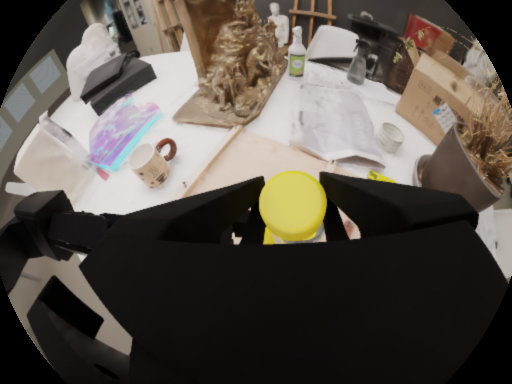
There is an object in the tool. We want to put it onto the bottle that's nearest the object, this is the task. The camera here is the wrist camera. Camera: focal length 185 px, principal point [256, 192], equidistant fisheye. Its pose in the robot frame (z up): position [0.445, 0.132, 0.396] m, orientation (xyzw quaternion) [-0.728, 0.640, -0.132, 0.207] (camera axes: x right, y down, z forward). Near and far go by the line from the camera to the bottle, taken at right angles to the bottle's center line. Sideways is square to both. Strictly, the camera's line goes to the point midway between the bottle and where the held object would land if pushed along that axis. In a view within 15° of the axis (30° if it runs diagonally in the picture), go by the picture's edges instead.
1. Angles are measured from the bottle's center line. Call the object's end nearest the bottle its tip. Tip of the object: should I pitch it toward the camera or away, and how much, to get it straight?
Toward, 9.9°

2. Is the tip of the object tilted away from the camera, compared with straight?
Yes

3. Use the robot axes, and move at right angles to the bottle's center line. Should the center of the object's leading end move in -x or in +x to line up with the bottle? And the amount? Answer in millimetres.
2.8 mm -x

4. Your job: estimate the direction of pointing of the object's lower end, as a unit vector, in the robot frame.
[0.14, -0.14, -0.98]

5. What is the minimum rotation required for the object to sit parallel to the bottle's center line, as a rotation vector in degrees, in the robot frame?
[8, 8, 0]

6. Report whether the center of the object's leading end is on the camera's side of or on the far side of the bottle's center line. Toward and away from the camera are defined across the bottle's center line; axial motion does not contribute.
Far side

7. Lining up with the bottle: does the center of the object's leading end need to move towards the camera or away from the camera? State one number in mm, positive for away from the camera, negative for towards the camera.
-1.1

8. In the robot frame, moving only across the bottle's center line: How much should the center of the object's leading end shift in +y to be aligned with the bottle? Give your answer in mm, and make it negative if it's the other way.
-5.6

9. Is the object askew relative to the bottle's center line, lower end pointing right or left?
Right

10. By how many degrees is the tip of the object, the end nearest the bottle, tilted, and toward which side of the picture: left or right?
5.2° to the right

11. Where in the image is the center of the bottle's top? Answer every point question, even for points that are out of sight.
[302, 220]

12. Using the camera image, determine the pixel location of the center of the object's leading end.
[293, 211]

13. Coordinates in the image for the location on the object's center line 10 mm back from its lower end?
[293, 205]

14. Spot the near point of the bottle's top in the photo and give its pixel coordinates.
[294, 242]

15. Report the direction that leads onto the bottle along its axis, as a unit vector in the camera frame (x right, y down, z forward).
[0.07, 0.47, 0.88]

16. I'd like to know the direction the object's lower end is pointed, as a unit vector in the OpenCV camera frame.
[0.23, 0.35, 0.91]

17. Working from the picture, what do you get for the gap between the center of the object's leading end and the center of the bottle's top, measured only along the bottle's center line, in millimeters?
4.4

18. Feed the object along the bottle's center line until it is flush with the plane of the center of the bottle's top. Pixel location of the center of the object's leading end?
[292, 214]

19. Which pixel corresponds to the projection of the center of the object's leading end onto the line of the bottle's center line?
[304, 217]
